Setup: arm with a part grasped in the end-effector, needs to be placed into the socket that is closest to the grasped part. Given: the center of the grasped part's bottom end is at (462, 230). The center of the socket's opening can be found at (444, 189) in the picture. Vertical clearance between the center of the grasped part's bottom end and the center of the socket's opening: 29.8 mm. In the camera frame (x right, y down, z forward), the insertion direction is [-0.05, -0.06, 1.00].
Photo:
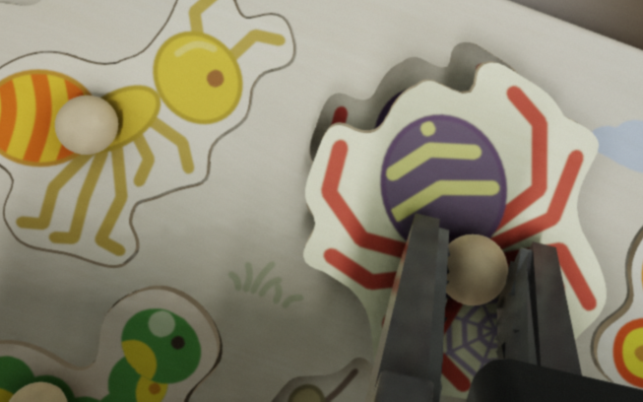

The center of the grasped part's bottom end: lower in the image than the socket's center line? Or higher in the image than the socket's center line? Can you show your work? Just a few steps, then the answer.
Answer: Leading end at (462, 230), socket at (444, 189)
Gap along the axis ≈ 29.8 mm
Pushed straight in, it lands at (450, 201)
Its miss has a component of 11.9 px down in the image
Scale that way ≈ 4.38 px/mm
Offset = 11.9 / 4.38 = 2.7 mm
So: Lower

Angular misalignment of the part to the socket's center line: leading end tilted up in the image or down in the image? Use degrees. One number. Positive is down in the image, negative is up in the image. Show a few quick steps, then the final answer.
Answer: Leading end at (462, 230)
10 mm back along its center line: (468, 246)
If it were straight, that would be at (468, 243)
The difference has a component of 2.8 px down in the image
At about 5.47 px/mm, that's 2.8 / 5.47 = 0.5 mm
Its tail end leans asin(0.5 / 10) = 3° that way, so its leading end points up in the image
So: -3

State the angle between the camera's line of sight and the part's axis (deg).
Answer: 17

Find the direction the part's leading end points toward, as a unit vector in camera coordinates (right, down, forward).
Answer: [-0.06, -0.11, 0.99]
